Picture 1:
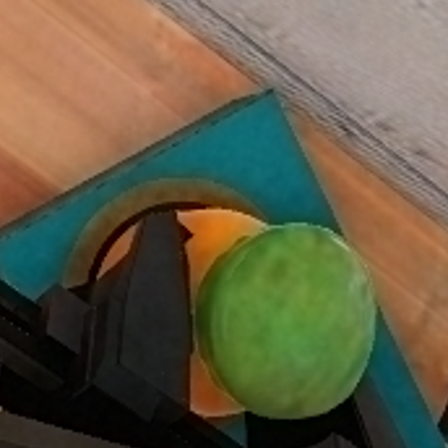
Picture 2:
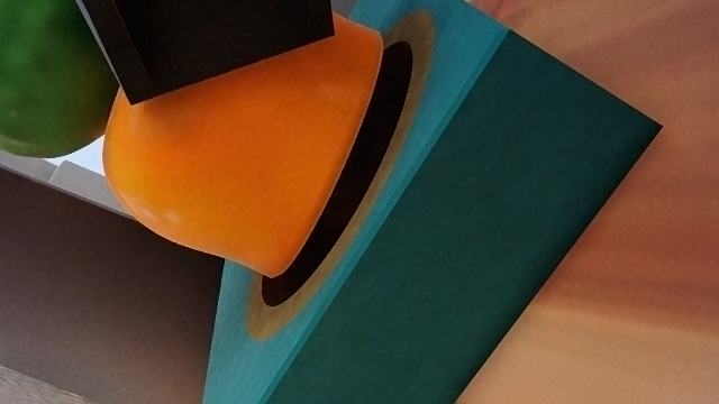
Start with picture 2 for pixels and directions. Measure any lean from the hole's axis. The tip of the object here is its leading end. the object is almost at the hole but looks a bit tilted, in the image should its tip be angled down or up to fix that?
its tip should be angled down.

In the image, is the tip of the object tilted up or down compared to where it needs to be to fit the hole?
up

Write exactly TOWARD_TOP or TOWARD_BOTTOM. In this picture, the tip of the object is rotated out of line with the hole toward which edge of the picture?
TOWARD_TOP

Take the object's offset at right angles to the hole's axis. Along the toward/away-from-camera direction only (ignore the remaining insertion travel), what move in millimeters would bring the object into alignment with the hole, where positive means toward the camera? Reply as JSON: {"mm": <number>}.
{"mm": -2}

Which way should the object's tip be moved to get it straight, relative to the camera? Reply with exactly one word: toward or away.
away

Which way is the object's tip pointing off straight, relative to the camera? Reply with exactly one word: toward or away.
toward

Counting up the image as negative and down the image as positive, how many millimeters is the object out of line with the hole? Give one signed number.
-2 mm
